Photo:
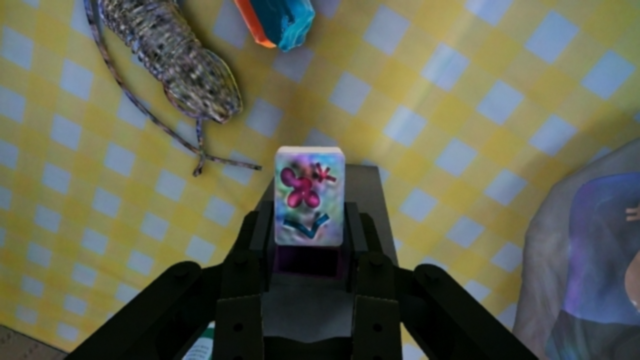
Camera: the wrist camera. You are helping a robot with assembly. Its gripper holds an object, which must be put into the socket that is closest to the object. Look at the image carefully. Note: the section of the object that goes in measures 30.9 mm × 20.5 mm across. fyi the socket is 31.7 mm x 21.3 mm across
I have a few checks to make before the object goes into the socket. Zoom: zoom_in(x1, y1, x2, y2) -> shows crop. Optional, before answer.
zoom_in(180, 100, 410, 330)
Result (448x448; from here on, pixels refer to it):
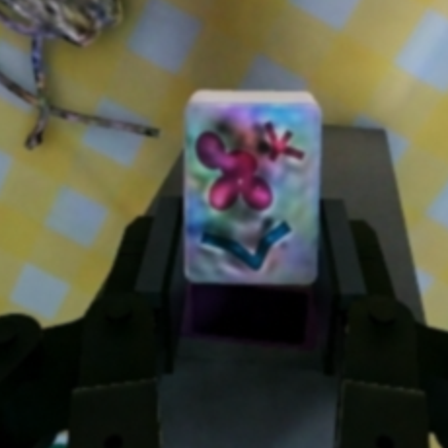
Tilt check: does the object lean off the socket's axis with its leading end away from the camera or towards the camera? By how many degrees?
Towards, 10°
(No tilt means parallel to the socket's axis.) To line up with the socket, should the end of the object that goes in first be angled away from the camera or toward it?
away
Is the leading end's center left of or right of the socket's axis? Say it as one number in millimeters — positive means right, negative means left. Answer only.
0.6
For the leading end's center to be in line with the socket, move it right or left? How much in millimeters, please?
Left, 0.6 mm
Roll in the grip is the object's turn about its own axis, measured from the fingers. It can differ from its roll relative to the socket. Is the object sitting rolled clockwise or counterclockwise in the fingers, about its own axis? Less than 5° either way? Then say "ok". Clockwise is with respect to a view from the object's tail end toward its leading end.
ok
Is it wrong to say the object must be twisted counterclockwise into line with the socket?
Yes
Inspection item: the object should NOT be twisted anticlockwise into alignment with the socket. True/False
True
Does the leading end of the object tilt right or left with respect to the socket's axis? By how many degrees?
Right, 1°
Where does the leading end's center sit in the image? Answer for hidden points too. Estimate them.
x=250, y=268
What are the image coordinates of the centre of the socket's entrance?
x=245, y=311
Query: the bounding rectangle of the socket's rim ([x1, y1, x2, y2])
[174, 280, 309, 345]
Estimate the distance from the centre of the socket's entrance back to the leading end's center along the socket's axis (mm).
13.1 mm
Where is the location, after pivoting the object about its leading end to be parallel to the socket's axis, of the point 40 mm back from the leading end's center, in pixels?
x=258, y=114
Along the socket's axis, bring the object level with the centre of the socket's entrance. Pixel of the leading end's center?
x=248, y=311
